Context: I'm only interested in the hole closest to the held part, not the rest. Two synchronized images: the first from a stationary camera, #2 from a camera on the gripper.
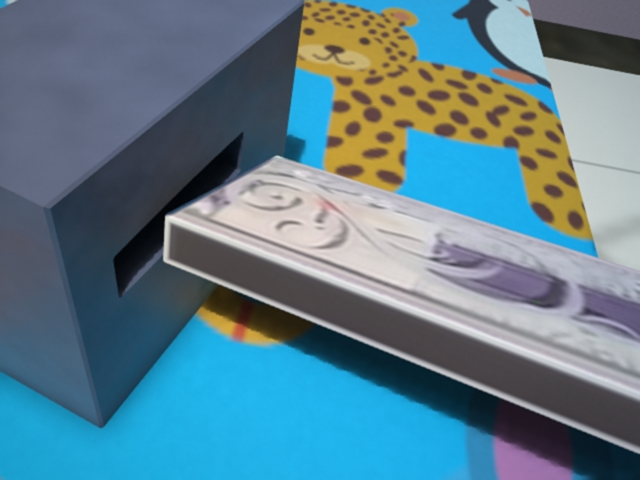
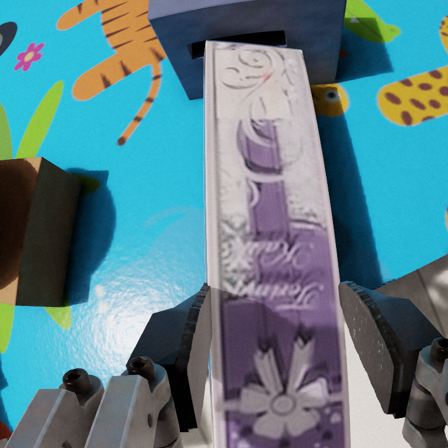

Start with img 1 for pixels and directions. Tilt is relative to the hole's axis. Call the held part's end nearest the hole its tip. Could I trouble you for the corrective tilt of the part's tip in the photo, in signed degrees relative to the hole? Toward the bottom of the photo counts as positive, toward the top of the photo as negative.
-4°
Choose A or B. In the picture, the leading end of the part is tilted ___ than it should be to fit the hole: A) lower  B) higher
A
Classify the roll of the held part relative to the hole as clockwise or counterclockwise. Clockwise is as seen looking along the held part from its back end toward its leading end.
Clockwise
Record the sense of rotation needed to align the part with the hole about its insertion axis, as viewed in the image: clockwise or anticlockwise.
anticlockwise
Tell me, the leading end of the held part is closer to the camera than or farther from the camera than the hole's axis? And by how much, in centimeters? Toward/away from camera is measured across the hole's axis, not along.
Farther, 0.54 cm
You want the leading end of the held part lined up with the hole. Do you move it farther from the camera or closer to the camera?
Closer
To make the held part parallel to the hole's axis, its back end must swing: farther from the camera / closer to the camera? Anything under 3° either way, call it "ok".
Farther
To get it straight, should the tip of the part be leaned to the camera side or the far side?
Lean it 6° to the camera side.
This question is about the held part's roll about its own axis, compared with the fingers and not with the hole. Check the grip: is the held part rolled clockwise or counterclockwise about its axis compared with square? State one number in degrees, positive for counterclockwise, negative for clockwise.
-13
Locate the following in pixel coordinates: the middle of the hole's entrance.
[186, 208]
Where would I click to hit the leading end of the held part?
[225, 201]
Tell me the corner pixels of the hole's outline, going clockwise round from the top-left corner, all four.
[112, 256], [243, 129], [240, 172], [119, 300]
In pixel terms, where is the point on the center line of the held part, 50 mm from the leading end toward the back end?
[422, 271]
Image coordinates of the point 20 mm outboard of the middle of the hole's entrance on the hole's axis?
[261, 242]
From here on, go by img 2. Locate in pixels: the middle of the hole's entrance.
[237, 44]
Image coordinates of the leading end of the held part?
[253, 51]
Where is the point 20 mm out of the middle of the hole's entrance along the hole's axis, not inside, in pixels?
[240, 72]
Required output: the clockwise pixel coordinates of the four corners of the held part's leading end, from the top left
[206, 39], [302, 49], [296, 64], [203, 55]
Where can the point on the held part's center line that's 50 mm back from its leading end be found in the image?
[260, 126]
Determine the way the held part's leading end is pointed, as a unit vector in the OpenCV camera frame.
[-0.05, -0.98, 0.22]
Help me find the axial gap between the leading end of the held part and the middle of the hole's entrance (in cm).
0.61 cm
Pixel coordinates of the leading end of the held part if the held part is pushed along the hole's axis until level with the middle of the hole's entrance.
[252, 43]
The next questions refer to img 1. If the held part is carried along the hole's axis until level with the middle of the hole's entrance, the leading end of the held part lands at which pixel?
[204, 192]
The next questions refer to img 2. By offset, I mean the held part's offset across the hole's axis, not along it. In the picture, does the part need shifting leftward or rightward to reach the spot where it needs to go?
It needs shifting leftward.
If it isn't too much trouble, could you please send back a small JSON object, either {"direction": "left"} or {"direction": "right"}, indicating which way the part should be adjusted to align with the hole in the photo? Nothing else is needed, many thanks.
{"direction": "left"}
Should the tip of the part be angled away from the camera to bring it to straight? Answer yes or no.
no
